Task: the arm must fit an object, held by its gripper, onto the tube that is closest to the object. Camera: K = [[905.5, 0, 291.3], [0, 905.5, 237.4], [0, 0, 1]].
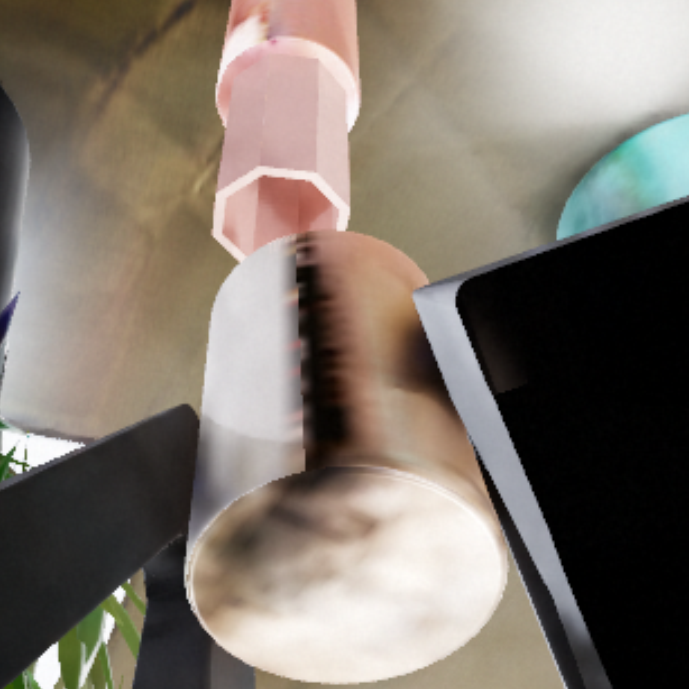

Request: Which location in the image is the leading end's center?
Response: (325, 326)

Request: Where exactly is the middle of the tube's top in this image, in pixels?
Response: (280, 222)

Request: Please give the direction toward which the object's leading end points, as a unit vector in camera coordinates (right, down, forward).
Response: [-0.02, -0.50, 0.87]

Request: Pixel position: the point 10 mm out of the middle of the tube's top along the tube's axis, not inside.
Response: (277, 269)

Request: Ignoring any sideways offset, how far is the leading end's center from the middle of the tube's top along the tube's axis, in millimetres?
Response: 30 mm

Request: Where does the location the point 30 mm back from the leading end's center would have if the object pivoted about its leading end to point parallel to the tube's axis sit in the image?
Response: (324, 571)

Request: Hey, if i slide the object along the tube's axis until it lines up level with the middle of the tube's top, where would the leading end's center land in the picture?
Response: (325, 170)

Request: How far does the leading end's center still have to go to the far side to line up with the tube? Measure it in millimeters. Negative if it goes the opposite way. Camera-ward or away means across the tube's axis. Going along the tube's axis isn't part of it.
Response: 10

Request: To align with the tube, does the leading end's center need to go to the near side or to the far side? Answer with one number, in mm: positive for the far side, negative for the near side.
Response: 10

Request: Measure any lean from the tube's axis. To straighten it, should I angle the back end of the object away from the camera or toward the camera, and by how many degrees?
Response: Away from the camera, 11 degrees

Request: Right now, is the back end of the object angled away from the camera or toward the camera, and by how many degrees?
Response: Toward the camera, 11 degrees

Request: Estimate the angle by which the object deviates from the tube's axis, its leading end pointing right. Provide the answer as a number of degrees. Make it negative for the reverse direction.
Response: -2
